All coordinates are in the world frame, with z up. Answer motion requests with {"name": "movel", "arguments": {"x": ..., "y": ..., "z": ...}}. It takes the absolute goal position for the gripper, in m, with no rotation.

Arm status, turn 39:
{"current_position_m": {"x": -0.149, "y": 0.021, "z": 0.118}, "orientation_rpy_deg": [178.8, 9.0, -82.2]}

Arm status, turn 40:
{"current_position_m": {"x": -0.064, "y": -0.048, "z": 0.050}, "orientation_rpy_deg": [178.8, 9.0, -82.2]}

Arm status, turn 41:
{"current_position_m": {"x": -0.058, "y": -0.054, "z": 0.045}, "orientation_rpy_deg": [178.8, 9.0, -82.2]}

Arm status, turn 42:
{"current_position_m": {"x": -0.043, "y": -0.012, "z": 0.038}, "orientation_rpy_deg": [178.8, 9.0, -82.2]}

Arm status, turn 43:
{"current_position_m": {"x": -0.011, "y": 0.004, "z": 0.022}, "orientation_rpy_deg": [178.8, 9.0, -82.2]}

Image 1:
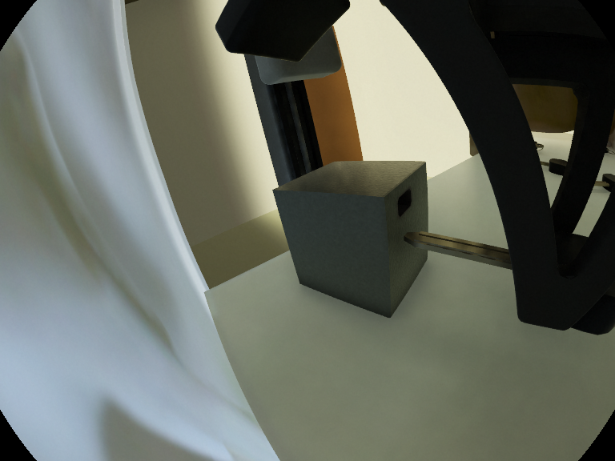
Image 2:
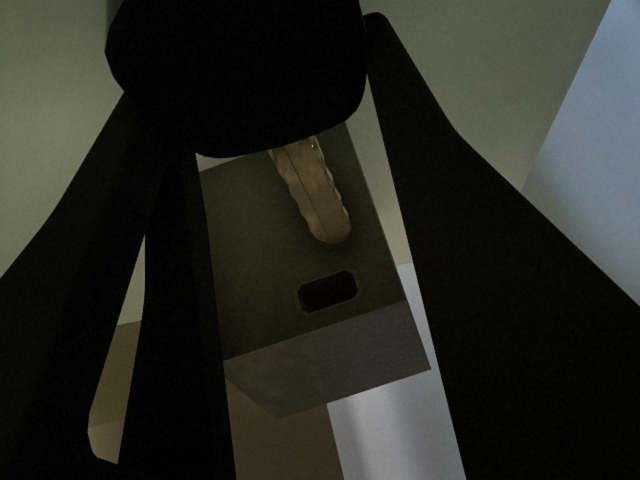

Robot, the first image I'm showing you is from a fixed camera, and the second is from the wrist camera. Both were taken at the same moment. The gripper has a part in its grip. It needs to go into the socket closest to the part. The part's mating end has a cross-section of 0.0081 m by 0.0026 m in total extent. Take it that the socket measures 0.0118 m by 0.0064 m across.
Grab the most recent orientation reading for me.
[178.8, 9.0, -82.2]
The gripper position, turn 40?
{"x": -0.064, "y": -0.048, "z": 0.050}
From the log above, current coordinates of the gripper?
{"x": -0.011, "y": 0.004, "z": 0.022}
